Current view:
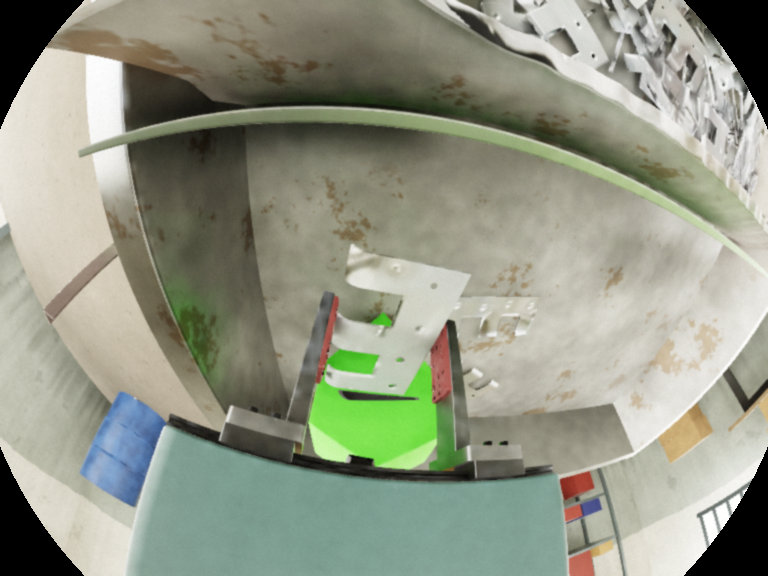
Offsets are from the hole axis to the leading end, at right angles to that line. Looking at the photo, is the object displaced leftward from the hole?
Yes
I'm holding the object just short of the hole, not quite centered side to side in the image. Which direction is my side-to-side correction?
Rightward.
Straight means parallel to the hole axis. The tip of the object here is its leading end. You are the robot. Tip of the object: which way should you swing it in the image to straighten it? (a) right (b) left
a
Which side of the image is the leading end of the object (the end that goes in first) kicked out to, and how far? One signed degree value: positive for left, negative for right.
8°
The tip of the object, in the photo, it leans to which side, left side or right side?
left
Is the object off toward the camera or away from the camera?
toward the camera
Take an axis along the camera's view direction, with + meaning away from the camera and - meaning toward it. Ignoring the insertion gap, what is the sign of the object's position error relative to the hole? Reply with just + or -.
-
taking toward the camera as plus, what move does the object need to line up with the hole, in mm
-10.6 mm
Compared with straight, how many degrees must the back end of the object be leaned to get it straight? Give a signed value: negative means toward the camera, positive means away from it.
+2°
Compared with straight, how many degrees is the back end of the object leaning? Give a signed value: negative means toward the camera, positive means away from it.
-2°
